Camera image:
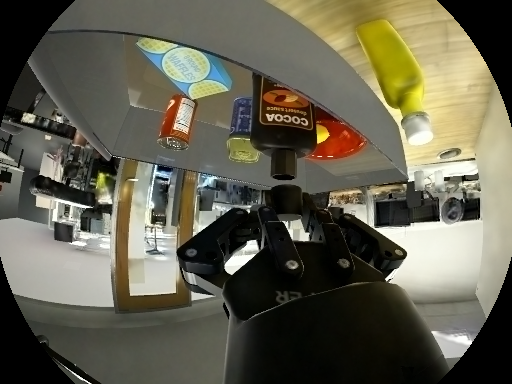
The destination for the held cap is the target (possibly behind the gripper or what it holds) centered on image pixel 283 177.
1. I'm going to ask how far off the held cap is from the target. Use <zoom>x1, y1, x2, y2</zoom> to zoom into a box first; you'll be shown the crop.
<zoom>240, 150, 340, 250</zoom>
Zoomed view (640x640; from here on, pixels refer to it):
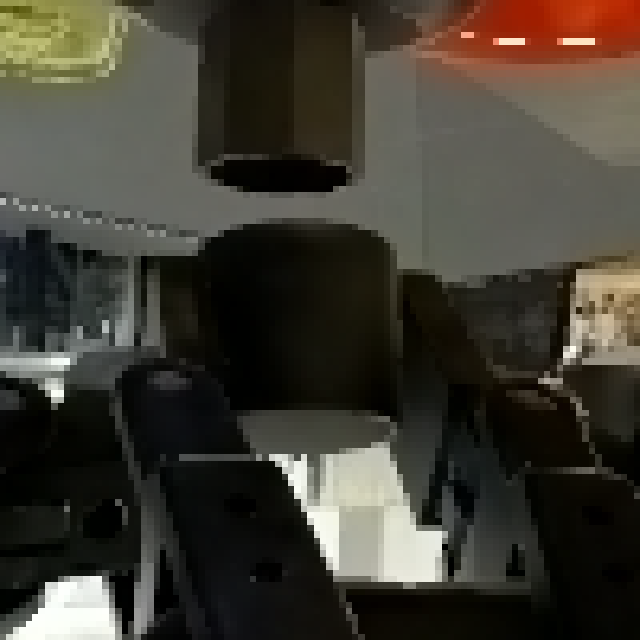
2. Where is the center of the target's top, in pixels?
(280, 177)
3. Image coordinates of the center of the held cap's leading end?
(295, 259)
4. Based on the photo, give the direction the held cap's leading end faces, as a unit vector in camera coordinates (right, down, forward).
[0.06, -0.93, 0.36]
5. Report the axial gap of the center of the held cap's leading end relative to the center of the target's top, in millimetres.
11.8 mm
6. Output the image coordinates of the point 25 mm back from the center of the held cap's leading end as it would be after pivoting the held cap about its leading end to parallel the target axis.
(288, 430)
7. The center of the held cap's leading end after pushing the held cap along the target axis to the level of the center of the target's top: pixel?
(297, 181)
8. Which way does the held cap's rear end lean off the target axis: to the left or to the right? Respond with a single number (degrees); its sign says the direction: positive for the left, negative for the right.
-2
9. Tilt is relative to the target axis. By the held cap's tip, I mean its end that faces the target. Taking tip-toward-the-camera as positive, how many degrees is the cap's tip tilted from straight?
-11 degrees
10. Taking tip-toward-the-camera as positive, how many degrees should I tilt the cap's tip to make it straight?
11 degrees
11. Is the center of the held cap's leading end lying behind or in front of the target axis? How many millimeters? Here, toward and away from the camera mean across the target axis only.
Can't tell exactly from this view: probably between 10.0 mm in front and 5.0 mm behind. A closer look or another angle would help.
